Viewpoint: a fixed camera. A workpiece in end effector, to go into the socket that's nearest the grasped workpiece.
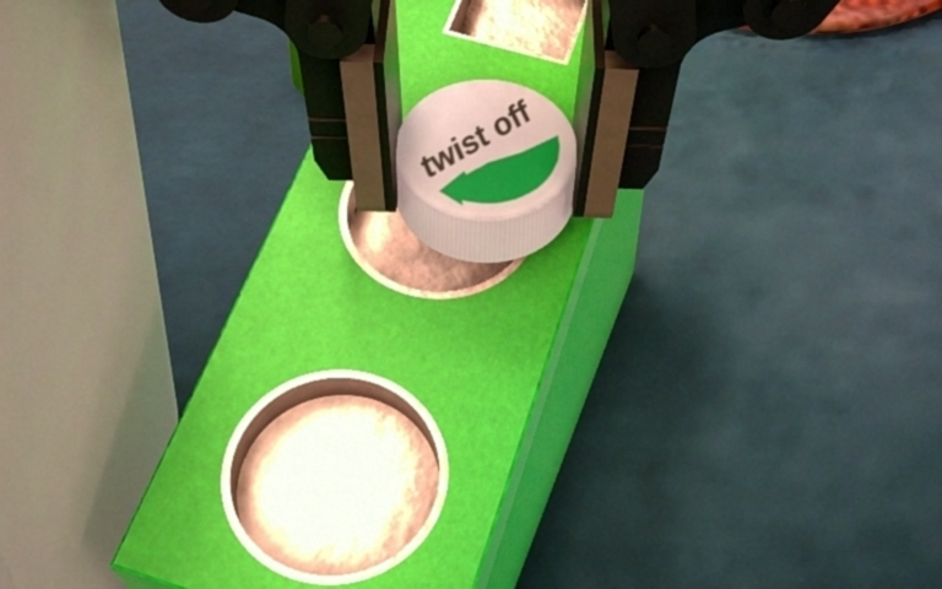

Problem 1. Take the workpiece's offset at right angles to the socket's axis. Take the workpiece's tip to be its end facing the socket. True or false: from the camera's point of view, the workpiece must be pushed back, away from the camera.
False
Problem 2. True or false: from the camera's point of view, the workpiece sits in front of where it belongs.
False
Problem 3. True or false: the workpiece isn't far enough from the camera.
False
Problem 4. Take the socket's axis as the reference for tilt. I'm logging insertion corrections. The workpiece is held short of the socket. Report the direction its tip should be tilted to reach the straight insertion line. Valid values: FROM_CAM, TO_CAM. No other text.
FROM_CAM
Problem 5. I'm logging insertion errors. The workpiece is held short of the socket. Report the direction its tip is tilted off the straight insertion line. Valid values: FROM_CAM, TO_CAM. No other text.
TO_CAM
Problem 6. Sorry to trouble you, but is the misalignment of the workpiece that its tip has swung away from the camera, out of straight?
No
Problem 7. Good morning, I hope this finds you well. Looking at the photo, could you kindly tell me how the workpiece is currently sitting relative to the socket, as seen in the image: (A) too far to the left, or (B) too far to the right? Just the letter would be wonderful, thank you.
B
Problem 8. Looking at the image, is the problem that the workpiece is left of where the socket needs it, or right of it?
It's right of it.
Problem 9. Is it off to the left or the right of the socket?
right
